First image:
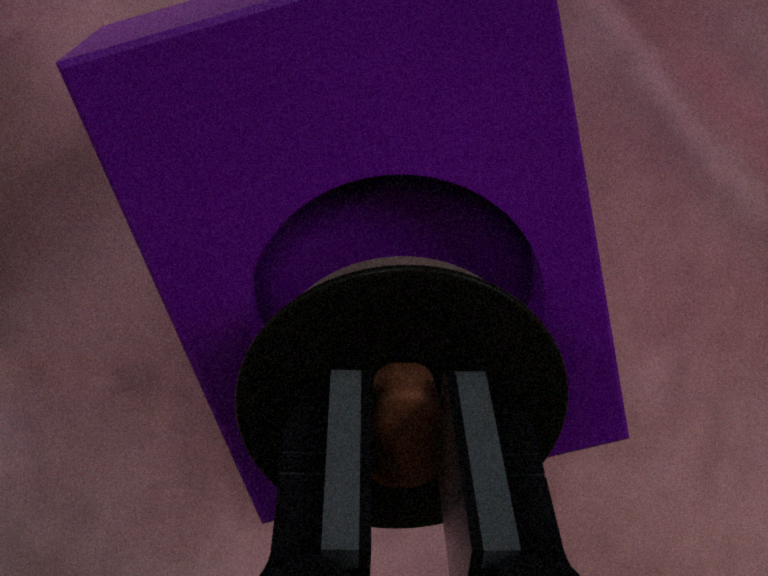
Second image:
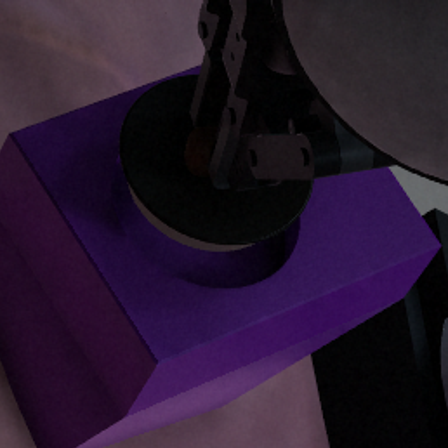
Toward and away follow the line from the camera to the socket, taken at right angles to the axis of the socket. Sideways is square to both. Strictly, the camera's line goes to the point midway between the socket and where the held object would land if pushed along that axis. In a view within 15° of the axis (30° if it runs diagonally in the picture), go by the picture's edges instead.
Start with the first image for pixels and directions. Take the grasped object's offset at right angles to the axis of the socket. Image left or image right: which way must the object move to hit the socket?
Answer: Image right
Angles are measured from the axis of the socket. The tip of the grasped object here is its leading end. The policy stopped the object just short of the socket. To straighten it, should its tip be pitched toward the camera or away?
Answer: Its tip should be pitched away from the camera.
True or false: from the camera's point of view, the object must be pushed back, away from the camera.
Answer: False
